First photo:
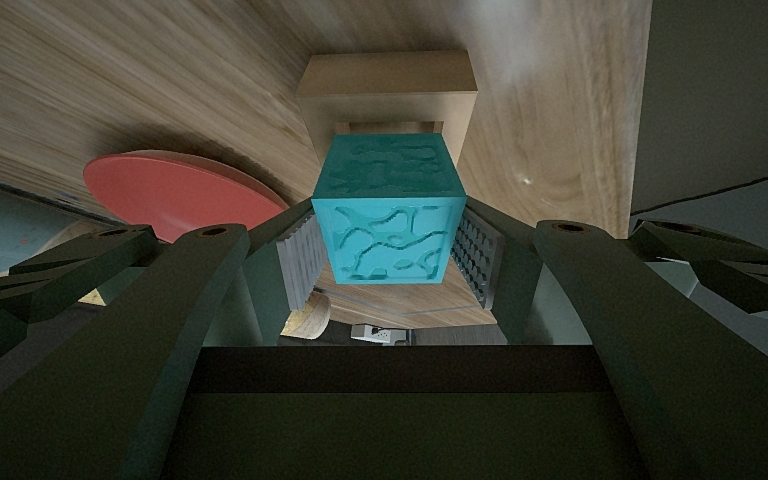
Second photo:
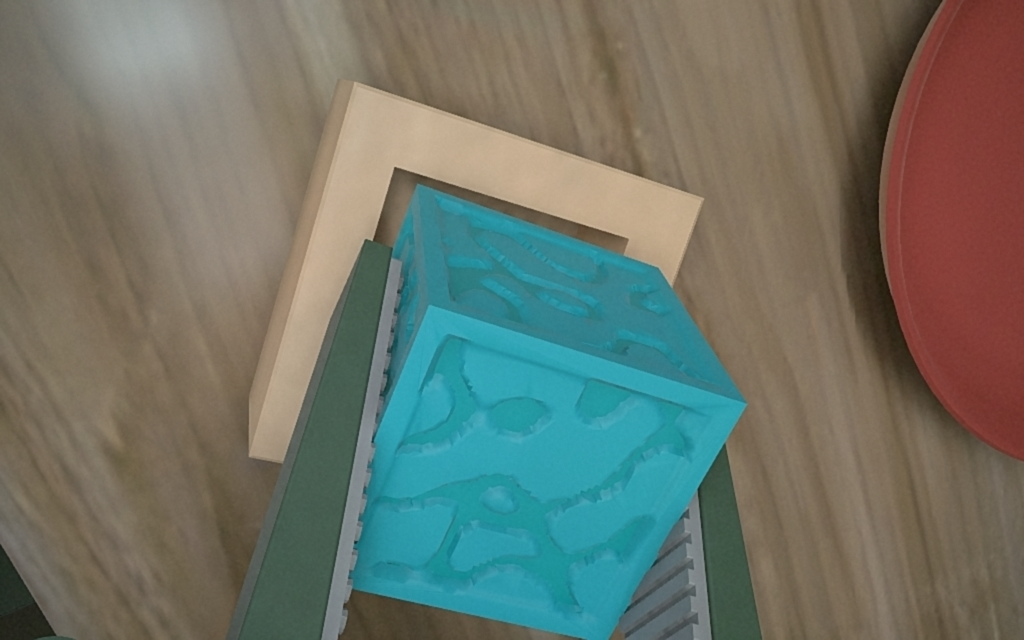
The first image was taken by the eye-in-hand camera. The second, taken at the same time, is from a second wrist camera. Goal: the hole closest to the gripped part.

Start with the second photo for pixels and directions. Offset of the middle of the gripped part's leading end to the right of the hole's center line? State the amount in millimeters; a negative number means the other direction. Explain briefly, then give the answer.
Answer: Leading end at [493, 338], hole at [478, 324]
Gap along the axis ≈ 11.3 mm
Pushed straight in, it lands at [480, 323]
Its miss has a component of 1.6 px to the right
Scale that way ≈ 4.64 px/mm
Offset = 1.6 / 4.64 = 0.3 mm
Answer: +0.3

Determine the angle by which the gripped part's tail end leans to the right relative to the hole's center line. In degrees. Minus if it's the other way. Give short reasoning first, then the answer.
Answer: Leading end at [493, 338]
50 mm back along its center line: [527, 494]
If it were straight, that would be at [575, 431]
The difference has a component of 44.2 px to the left
At about 6.42 px/mm, that's 44.2 / 6.42 = 6.9 mm
Its tail end leans asin(6.9 / 50) = 8° that way, so its leading end points to the right
Answer: -8

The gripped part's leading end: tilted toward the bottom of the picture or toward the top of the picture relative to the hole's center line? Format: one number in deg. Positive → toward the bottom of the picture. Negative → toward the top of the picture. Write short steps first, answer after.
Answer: Leading end at [493, 338]
50 mm back along its center line: [527, 494]
If it were straight, that would be at [575, 431]
The difference has a component of 61.3 px toward the bottom of the picture
At about 6.16 px/mm, that's 61.3 / 6.16 = 10.0 mm
Its tail end leans asin(10.0 / 50) = 12° that way, so its leading end points toward the top of the picture
Answer: -12

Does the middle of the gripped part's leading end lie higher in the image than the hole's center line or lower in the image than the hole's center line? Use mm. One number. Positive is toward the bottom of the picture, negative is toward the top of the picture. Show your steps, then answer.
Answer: Leading end at [493, 338], hole at [478, 324]
Gap along the axis ≈ 11.3 mm
Pushed straight in, it lands at [480, 323]
Its miss has a component of 0.9 px toward the top of the picture
Scale that way ≈ 4.57 px/mm
Offset = 0.9 / 4.57 = 0.2 mm
Answer: -0.2

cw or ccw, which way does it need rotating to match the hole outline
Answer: ccw

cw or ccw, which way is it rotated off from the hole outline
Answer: cw

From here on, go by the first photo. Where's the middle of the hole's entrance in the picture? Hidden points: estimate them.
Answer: [389, 165]

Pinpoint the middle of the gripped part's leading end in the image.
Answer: [387, 180]

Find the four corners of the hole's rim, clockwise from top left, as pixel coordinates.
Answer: [332, 122], [444, 121], [430, 196], [351, 195]

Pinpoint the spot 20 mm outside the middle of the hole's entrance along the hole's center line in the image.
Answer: [387, 192]

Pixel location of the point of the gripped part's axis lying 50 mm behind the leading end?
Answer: [388, 249]

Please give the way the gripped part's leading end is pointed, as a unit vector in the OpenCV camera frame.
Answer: [0.00, -0.73, 0.68]

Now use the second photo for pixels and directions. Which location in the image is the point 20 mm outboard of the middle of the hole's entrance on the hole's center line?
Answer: [502, 351]

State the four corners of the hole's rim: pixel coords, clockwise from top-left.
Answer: [394, 166], [629, 238], [551, 461], [321, 413]

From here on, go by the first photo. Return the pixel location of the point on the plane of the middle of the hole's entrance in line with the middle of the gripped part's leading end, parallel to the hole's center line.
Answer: [388, 165]

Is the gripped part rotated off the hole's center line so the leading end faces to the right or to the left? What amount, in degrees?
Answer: Left, 3°

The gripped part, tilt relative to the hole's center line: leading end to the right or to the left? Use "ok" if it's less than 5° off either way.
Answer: ok
